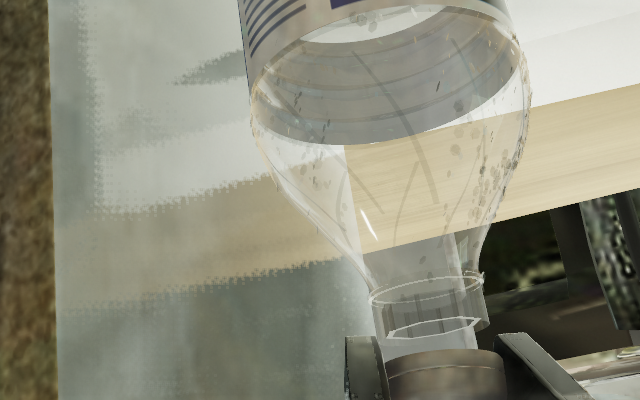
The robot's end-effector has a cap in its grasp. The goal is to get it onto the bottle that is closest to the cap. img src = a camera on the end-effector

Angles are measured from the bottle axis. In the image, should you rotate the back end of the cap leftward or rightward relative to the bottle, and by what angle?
Rightward, 4.2°
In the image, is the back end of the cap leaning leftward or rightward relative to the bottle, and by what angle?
Leftward, 4.2°
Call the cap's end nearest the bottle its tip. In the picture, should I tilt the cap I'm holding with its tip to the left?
Yes
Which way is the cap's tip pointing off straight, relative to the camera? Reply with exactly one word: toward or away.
away
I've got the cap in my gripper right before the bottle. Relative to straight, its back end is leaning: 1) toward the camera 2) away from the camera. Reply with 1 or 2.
1
